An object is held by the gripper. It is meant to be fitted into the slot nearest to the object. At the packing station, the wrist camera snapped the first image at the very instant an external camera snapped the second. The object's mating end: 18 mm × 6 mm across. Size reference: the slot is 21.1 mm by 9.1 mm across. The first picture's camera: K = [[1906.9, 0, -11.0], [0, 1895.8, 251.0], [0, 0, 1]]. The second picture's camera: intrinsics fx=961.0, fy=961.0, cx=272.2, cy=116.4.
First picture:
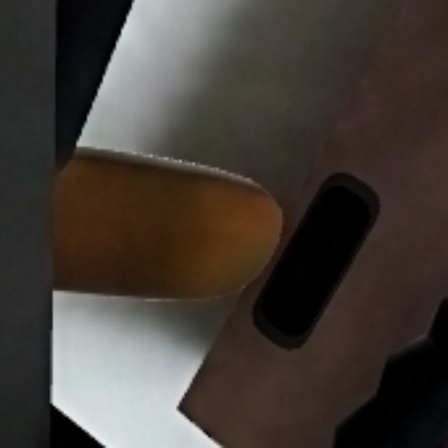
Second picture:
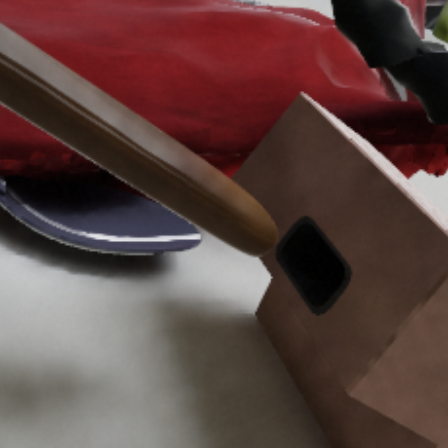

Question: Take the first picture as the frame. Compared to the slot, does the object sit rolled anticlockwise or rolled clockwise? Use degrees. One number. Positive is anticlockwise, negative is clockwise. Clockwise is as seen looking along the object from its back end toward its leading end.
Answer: -5

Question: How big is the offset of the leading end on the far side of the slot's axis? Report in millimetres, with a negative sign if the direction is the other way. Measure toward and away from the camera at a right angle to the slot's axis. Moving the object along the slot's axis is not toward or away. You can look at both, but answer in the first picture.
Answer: +0.3

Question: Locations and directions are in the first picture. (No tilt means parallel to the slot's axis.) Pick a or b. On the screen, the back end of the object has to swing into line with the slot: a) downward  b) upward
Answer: b

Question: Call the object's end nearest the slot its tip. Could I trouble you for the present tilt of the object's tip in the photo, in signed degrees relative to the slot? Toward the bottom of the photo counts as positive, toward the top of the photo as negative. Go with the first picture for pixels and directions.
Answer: -5°
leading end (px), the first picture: (262, 246)
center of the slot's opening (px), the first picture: (314, 261)
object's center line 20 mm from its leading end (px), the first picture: (161, 230)
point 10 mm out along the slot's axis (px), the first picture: (269, 248)
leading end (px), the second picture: (268, 236)
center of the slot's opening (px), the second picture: (311, 262)
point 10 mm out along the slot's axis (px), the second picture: (273, 238)
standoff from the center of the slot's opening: 11.1 mm
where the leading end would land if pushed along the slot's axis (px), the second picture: (311, 264)
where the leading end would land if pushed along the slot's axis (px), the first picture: (313, 261)
